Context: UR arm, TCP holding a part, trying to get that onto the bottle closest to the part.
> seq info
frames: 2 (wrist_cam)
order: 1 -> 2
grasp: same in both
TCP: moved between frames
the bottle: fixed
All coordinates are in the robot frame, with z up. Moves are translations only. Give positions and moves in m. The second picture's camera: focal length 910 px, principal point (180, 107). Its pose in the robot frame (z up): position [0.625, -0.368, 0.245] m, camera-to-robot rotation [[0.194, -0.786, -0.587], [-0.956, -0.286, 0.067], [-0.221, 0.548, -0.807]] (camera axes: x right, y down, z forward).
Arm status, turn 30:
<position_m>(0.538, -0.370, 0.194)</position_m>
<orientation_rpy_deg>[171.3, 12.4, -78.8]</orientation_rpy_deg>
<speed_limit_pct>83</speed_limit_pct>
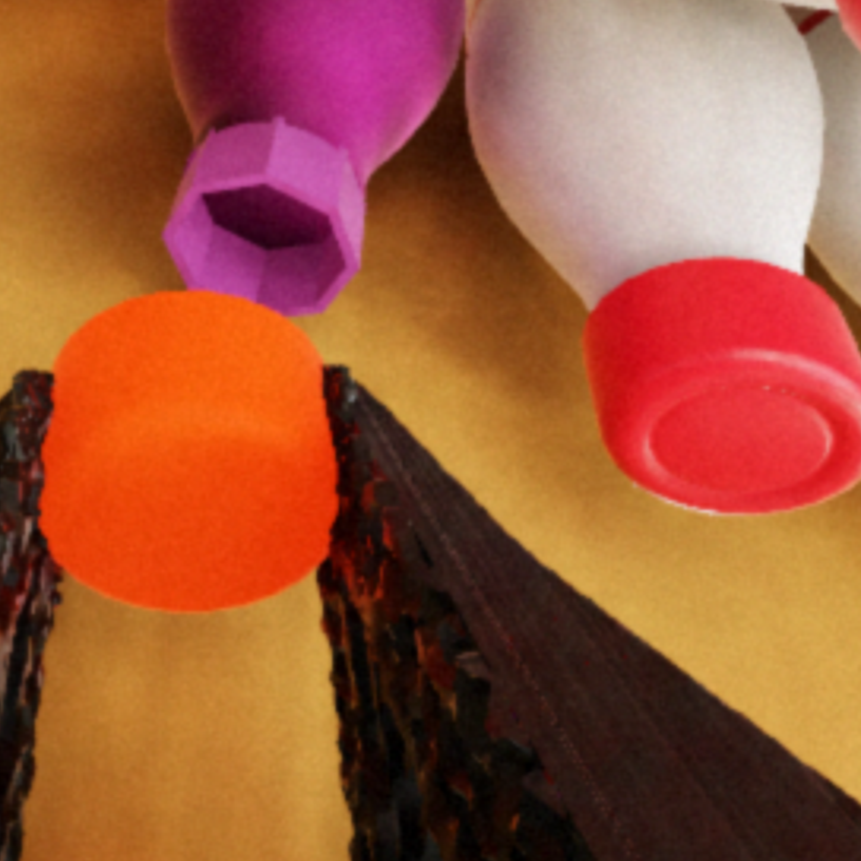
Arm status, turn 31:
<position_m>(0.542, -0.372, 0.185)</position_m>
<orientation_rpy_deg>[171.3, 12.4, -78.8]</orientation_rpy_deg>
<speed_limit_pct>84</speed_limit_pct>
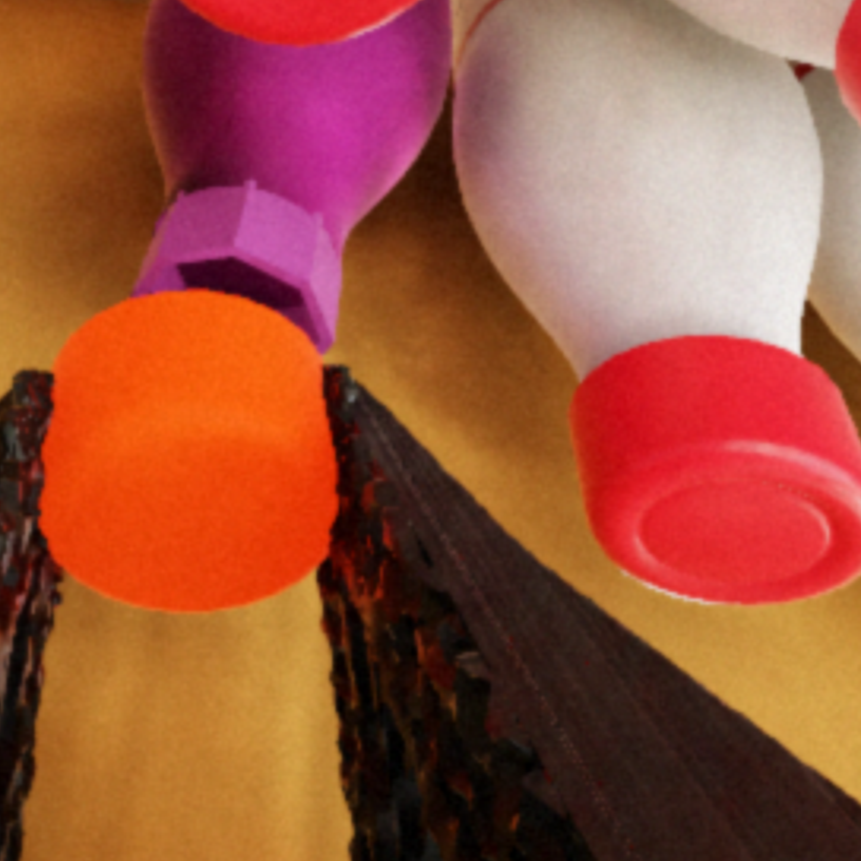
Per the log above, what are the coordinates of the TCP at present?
(0.542, -0.372, 0.185)

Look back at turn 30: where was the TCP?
(0.538, -0.370, 0.194)

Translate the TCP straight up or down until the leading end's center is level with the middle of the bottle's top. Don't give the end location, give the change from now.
(0.000, 0.000, -0.013)
